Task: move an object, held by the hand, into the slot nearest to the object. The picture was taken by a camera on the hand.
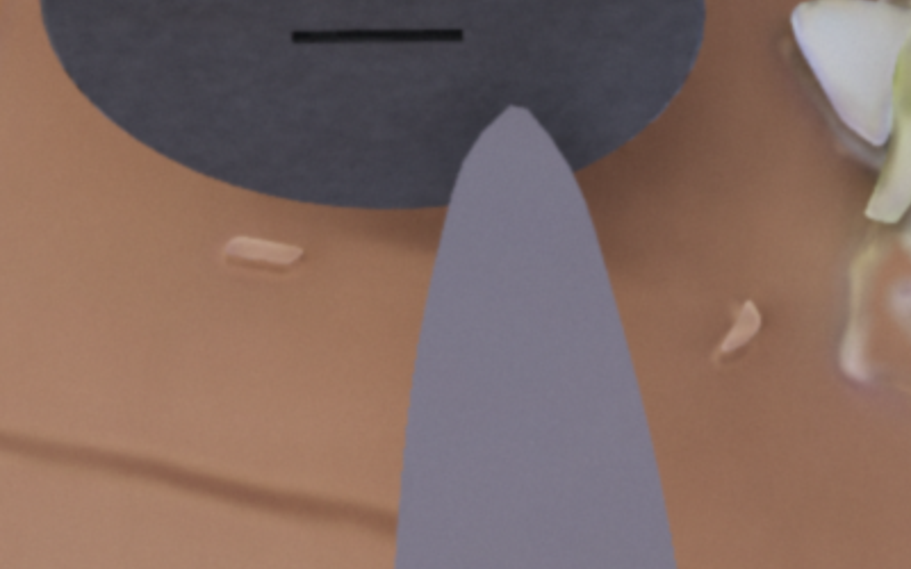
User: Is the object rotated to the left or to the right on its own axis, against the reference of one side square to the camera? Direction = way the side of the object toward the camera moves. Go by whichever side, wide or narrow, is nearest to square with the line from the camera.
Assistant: Right
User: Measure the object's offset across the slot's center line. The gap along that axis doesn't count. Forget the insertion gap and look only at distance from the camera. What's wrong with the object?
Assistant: Too far from the camera.
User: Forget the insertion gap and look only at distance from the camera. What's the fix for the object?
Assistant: Move it toward the camera.
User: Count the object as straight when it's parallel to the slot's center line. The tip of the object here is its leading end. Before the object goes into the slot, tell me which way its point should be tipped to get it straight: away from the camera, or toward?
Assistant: Toward
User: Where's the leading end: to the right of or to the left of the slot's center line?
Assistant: Right
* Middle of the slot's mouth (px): (377, 36)
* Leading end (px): (516, 109)
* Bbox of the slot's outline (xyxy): [290, 29, 463, 43]
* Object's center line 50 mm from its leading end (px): (526, 466)
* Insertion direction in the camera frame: [-0.03, -0.89, 0.45]
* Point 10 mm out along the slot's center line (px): (375, 121)
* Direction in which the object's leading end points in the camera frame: [-0.04, -0.67, 0.74]
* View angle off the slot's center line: 53°
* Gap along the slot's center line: 6.2 mm
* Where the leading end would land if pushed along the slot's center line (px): (515, 58)
